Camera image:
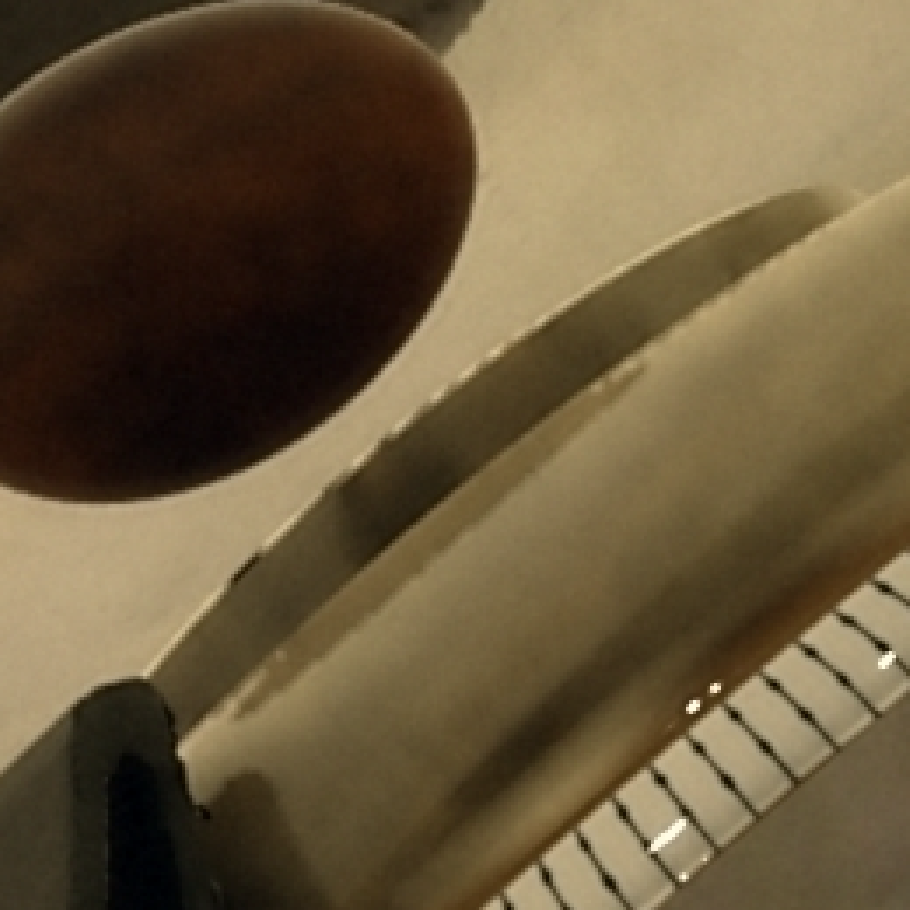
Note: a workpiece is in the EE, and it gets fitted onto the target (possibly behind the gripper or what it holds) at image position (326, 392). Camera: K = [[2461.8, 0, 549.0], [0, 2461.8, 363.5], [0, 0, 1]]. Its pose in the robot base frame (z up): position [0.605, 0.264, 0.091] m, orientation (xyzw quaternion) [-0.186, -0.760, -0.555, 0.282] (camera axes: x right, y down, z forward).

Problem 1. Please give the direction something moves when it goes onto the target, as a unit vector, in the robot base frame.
[0.00, 0.00, -1.00]
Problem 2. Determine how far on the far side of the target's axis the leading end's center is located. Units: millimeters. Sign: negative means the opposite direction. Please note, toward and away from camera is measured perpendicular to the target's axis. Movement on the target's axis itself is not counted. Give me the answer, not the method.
-16.8
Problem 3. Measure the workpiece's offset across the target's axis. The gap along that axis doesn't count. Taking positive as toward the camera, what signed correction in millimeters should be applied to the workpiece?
-16.8 mm
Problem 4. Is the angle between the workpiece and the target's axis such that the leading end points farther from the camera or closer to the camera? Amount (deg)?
0°
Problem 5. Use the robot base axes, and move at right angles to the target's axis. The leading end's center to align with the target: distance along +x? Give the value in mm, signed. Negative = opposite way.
-0.1
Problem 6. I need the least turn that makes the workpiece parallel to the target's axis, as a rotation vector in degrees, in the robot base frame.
[0, 0, 0]
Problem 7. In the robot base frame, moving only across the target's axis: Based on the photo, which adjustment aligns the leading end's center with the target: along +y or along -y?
+y
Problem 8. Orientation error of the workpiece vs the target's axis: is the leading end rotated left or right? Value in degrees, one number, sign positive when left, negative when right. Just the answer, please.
0
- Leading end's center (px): (472, 523)
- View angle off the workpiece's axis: 79°
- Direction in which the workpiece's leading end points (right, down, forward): [-0.63, -0.74, 0.22]
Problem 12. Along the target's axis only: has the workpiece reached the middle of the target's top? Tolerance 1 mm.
No
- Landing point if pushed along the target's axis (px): (314, 333)
